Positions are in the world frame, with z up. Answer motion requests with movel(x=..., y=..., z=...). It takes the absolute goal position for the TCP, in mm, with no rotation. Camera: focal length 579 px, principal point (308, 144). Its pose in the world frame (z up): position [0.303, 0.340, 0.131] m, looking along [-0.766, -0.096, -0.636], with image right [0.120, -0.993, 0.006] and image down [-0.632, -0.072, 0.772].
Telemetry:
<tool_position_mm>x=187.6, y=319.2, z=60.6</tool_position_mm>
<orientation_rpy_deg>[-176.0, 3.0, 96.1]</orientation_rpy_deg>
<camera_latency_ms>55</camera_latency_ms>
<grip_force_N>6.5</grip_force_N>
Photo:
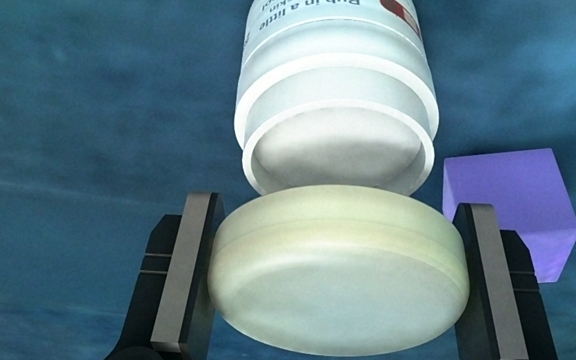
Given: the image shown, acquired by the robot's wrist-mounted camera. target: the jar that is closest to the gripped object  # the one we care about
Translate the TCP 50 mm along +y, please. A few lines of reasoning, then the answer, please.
Now at x=187.6, y=319.2, z=60.6
Move by x=0.0, y=50.0, z=0.0
x: 187.6 + 0.0 = 187.6
y: 319.2 + 50.0 = 369.2
z: 60.6 + 0.0 = 60.6
Answer: movel(x=187.6, y=369.2, z=60.6)
